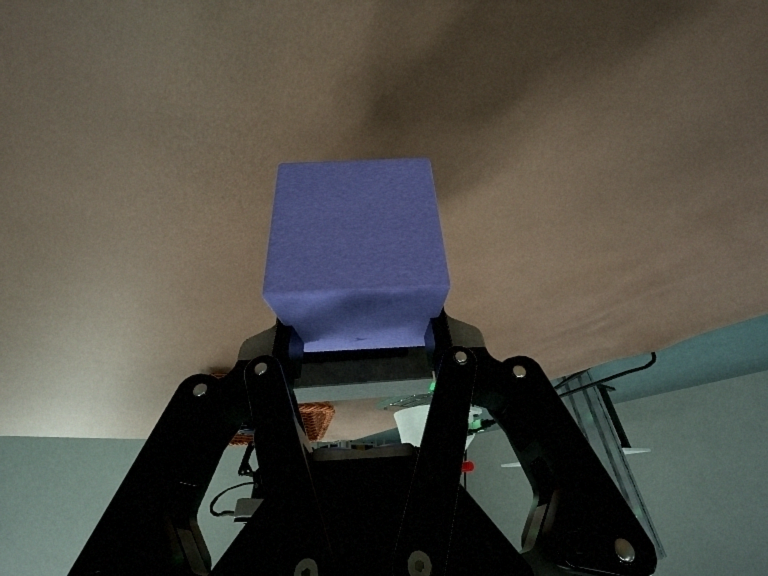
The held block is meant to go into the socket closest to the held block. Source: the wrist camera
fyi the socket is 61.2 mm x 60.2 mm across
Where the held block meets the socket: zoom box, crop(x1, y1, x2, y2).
crop(250, 180, 540, 470)
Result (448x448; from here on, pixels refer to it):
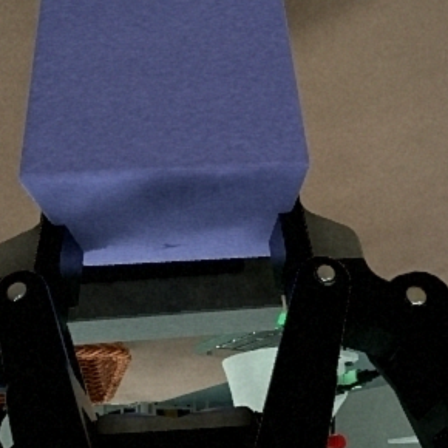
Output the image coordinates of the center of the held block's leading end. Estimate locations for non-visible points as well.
(176, 176)
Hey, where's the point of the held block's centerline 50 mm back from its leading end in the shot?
(166, 90)
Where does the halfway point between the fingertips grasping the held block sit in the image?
(173, 159)
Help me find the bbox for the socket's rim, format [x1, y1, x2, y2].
[66, 131, 245, 285]
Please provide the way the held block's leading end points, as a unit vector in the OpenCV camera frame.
[0.00, 0.45, 0.89]
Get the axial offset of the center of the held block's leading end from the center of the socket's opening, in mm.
21 mm
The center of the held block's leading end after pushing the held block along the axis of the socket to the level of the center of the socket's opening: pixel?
(180, 205)
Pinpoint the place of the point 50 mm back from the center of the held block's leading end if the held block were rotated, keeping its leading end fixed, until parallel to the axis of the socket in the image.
(162, 75)
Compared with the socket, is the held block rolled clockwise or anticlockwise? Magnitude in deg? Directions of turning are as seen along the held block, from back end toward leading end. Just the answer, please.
clockwise, 1°
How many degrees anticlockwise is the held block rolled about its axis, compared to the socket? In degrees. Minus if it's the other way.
-1
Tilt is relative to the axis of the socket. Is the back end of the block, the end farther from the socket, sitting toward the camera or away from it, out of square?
Toward the camera
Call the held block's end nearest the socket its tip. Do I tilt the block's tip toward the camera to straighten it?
Yes.
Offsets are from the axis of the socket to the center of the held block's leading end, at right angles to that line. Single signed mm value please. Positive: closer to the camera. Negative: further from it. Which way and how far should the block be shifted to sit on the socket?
-4
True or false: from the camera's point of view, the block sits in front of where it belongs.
True
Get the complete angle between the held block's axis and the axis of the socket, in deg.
6°
